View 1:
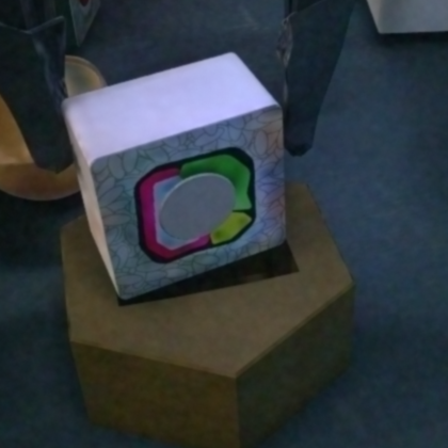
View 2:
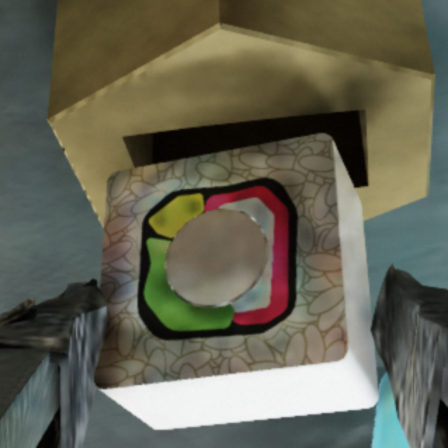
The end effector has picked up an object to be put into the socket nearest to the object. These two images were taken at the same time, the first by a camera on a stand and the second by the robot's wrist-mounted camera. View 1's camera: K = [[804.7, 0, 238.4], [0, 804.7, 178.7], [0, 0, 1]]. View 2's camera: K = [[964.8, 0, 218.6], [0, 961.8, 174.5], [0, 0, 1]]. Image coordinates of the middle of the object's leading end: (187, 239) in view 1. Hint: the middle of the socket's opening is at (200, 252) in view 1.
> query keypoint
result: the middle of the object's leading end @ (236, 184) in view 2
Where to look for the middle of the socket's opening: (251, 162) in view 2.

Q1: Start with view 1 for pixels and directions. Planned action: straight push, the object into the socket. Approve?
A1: No. Roll the object 10° clockwise, as seen from its back end. Move the object 2.5 mm to the right. Then slide it straight in.

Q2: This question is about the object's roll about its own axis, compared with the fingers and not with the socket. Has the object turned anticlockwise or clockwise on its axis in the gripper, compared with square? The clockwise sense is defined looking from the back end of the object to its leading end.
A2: Anticlockwise
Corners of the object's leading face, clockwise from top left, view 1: (92, 235), (245, 185), (285, 243), (120, 302)
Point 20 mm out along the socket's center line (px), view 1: (194, 181)
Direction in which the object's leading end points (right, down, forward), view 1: [0.06, 0.76, 0.65]
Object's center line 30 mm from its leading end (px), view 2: (239, 358)
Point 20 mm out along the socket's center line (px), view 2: (256, 269)
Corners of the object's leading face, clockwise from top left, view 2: (107, 172), (331, 130), (360, 196), (157, 230)
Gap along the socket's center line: 4.3 mm
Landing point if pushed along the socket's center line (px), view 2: (235, 163)
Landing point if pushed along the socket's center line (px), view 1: (189, 253)
